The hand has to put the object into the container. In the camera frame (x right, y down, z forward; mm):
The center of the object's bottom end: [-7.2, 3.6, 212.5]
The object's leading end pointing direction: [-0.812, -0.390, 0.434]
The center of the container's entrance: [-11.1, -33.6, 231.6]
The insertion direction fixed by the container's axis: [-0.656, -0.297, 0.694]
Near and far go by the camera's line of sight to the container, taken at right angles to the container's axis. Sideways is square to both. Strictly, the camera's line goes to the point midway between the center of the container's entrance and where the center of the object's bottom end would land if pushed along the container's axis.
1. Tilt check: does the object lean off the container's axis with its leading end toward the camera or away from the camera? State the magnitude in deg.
toward, 18 degrees
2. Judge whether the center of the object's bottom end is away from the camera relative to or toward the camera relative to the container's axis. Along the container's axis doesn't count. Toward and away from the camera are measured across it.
toward
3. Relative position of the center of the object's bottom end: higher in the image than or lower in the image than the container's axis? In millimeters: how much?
lower, 32 mm
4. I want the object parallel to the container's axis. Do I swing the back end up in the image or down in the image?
up
